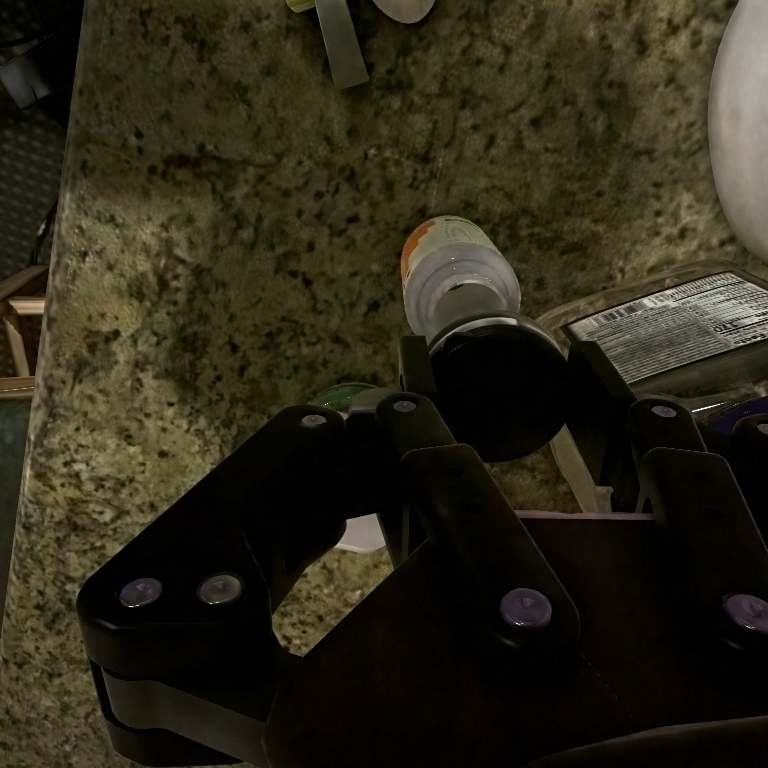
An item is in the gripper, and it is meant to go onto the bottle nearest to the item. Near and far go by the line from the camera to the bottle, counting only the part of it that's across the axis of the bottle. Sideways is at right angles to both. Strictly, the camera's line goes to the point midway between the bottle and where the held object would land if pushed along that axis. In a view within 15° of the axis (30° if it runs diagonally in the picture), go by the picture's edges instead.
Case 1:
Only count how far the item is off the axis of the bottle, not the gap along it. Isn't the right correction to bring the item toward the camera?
No
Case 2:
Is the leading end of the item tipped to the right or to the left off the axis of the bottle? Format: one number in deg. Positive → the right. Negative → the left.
3
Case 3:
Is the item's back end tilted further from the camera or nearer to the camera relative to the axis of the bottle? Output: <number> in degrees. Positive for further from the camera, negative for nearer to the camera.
4
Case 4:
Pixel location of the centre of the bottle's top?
(469, 318)
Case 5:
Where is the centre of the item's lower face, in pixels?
(489, 376)
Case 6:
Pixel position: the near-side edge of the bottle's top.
(454, 282)
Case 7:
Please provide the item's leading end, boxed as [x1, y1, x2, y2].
[418, 309, 563, 436]
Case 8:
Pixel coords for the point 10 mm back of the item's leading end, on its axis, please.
(494, 394)
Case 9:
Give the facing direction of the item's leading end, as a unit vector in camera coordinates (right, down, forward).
[0.02, -0.47, 0.88]
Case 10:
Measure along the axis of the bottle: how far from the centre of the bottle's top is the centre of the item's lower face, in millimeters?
78 mm
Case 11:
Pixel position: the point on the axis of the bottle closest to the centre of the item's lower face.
(502, 403)
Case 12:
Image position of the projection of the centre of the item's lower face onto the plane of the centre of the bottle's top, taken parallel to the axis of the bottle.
(459, 298)
